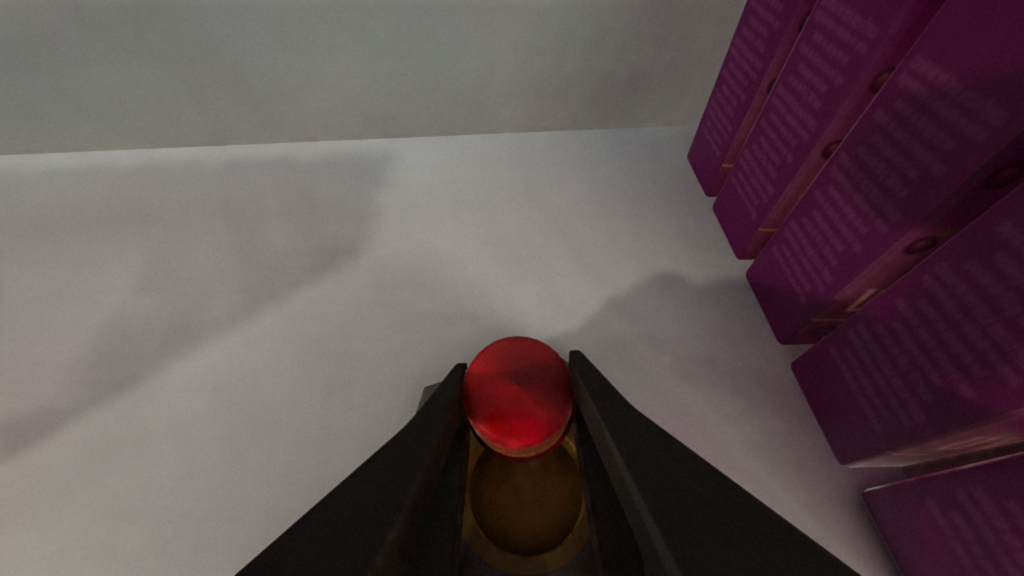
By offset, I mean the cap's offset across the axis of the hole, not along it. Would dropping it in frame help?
Yes
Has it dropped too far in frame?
No
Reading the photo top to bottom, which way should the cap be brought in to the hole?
Toward the bottom
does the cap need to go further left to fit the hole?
no
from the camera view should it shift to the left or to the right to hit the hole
to the right
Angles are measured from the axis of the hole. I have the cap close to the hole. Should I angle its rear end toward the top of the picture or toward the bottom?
Top
